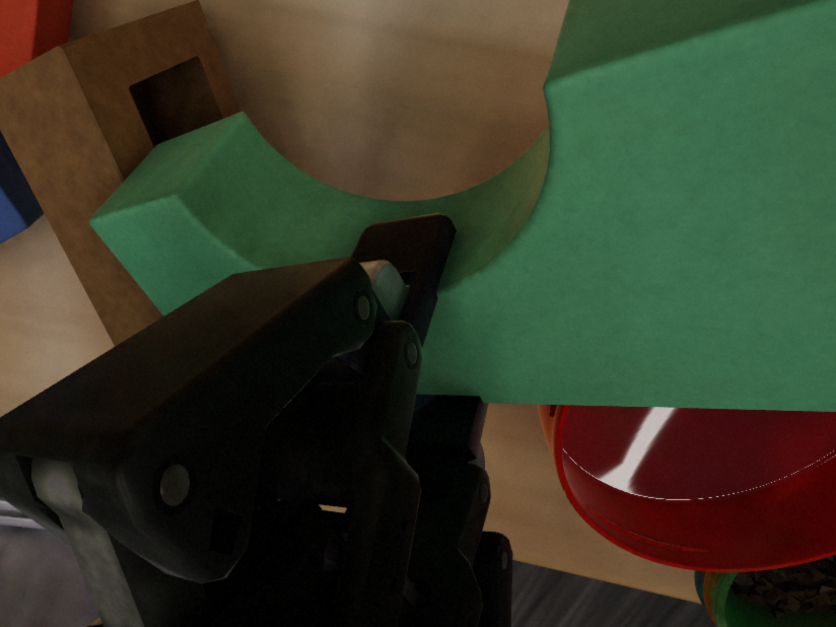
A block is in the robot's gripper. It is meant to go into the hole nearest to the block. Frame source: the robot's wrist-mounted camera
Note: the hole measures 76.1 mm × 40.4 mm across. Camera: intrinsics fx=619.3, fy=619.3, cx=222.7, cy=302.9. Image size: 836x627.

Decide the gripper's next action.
Swing the block's rear end 4° away from the viewer, pivoting on its leading end. Twist it 13° clockwise, as seen from its rear end. Shift the block 30.1 mm toward the top of the picture and 25.2 mm away from the viewer. Then push it straight in.
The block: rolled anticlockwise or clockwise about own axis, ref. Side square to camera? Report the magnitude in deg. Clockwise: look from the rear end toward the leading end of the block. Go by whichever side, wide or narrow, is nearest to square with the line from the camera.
36° anticlockwise
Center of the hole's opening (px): [210, 177]
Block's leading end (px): [192, 274]
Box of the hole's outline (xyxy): [127, 55, 273, 300]
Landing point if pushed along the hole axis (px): [180, 276]
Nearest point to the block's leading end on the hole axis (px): [220, 175]
